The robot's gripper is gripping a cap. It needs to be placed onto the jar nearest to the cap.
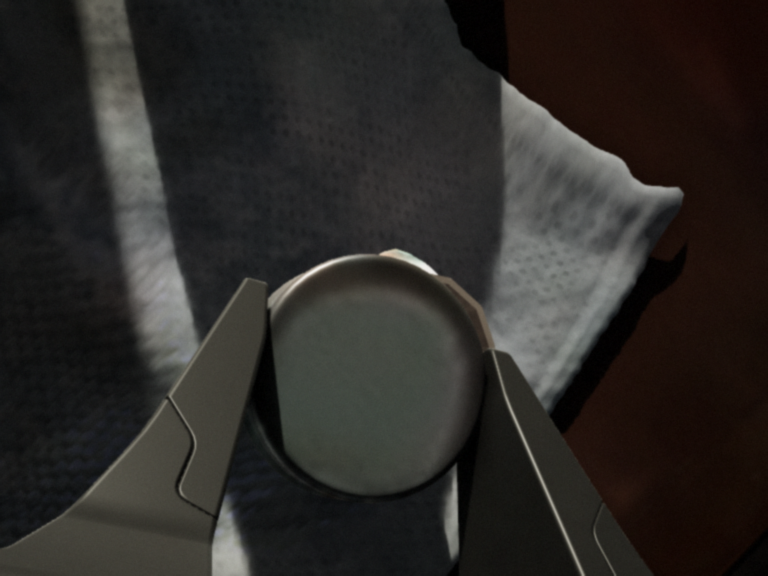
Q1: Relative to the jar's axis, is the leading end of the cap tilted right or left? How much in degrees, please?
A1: 11 degrees left
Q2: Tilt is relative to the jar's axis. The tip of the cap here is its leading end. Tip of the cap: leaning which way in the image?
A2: Left
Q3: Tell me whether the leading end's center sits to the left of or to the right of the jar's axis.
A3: Left
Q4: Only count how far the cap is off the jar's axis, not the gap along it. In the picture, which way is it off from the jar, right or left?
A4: left
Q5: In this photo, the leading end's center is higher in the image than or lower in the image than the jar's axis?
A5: Lower
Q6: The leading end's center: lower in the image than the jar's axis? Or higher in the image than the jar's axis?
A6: Lower
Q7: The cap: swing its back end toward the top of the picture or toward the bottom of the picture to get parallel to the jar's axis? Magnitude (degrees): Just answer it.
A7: 3 degrees down
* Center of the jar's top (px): (415, 350)
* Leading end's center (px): (352, 379)
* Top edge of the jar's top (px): (415, 269)
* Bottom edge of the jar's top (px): (416, 434)
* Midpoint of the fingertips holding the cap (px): (359, 331)
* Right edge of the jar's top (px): (495, 351)
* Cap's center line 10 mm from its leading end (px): (370, 376)
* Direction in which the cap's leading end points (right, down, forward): [-0.35, 0.15, 0.93]
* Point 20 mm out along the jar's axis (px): (436, 348)
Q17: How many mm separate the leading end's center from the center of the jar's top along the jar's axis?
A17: Can't tell exactly when looking along the axis: about 19 to 39 mm. A look from the side would settle it.
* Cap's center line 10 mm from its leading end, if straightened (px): (360, 379)
